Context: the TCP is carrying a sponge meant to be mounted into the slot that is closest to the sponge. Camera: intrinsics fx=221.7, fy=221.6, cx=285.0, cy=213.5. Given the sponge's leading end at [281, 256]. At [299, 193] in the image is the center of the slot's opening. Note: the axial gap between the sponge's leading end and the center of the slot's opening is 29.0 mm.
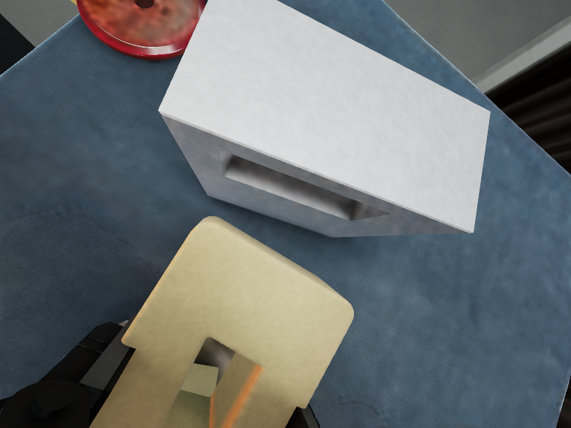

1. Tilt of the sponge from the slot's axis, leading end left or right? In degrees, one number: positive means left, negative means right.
-15.9
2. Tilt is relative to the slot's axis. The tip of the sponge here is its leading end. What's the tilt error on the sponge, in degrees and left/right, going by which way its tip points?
15.9° right
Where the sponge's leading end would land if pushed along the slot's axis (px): [301, 190]
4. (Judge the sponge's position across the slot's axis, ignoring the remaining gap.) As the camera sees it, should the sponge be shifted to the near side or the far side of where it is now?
the far side
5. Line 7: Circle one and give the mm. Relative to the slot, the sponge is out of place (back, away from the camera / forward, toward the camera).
Forward, toward the camera, 5 mm
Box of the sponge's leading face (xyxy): [211, 212, 357, 307]
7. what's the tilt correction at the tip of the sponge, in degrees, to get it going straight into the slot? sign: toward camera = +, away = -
-4.1°
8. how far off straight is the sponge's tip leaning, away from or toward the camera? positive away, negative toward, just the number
-4.1°
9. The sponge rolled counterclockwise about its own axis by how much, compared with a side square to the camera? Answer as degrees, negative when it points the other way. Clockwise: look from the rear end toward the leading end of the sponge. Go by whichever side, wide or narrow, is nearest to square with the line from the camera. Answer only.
-20.3
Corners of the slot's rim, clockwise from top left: [219, 149], [391, 214], [350, 221], [223, 176]
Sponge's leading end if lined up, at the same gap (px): [280, 256]
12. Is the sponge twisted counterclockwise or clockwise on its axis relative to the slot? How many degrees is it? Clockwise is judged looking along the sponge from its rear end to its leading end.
Clockwise, 7.0°
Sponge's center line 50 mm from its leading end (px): [210, 368]
